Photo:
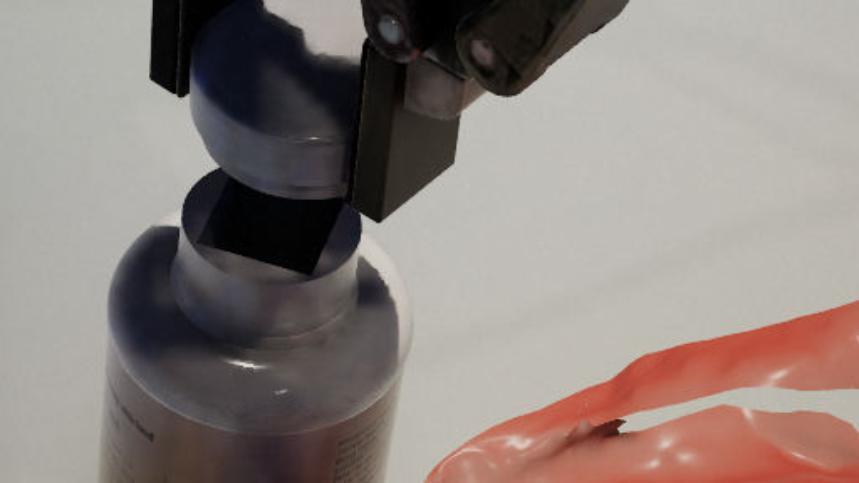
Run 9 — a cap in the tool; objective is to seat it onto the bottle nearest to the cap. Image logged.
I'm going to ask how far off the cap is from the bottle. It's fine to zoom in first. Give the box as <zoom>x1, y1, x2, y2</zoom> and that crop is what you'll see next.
<zoom>80, 0, 460, 380</zoom>
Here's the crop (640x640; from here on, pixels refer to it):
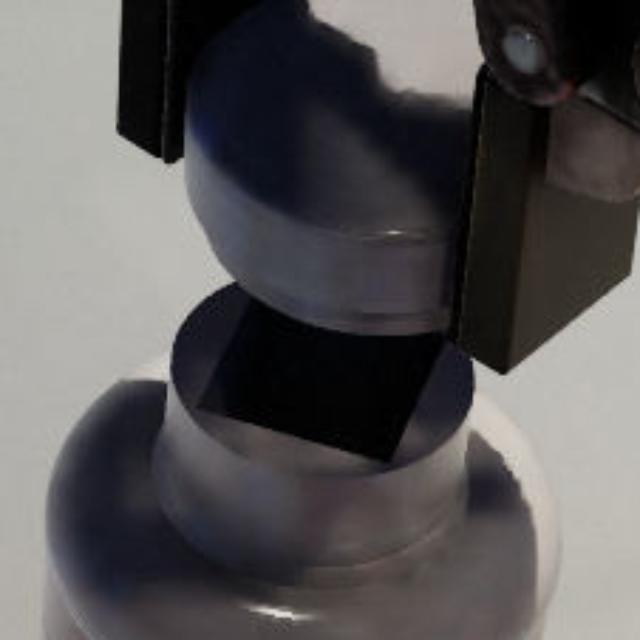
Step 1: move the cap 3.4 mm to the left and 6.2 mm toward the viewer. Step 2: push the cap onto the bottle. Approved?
Not yet. Tilt the cap's upper end 2 deg to the right and 2 deg away from the viewer, pivoting on its leading end. Then make that move, and slide it straight on.
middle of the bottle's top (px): (323, 370)
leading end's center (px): (377, 209)
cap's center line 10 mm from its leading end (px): (382, 139)
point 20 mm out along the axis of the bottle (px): (340, 229)
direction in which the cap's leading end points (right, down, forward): [-0.08, 0.68, 0.72]
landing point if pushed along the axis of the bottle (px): (361, 333)
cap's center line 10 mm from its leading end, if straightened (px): (386, 136)
